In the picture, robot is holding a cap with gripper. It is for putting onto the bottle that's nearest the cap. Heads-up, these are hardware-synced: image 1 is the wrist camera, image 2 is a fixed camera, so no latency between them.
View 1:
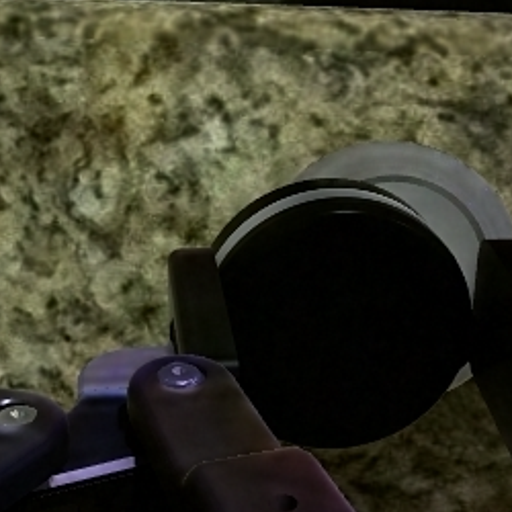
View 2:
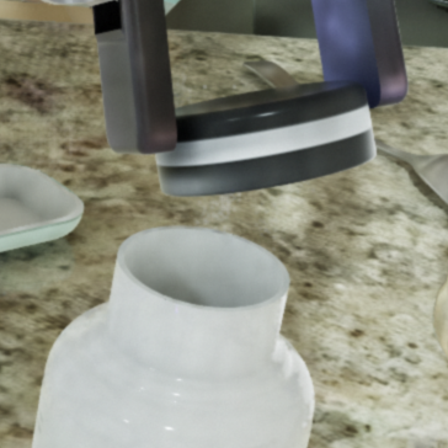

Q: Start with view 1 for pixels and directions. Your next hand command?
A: Tilt the cap's tail end 11° left and 23° toward the top of the picture, pivoting on its leading end. Move the cap 0.0123 m right and 0.0053 m toward the top of the picture. Then slide it straight on.
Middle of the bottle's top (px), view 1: [394, 266]
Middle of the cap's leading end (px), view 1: [321, 297]
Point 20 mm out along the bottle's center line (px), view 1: [401, 263]
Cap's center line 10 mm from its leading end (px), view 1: [334, 323]
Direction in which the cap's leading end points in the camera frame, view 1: [-0.03, -0.32, 0.95]
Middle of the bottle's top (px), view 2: [204, 266]
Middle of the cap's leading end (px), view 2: [269, 173]
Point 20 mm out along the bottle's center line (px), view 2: [223, 166]
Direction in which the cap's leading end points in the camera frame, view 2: [0.17, 0.99, 0.04]
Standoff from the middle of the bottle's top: 0.0158 m
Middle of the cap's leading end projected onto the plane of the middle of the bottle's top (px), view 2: [253, 250]
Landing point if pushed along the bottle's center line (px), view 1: [321, 297]

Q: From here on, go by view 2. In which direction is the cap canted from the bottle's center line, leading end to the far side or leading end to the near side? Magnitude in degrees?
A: 16° to the near side

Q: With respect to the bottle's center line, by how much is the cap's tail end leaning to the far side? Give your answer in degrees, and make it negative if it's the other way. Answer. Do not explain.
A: 16
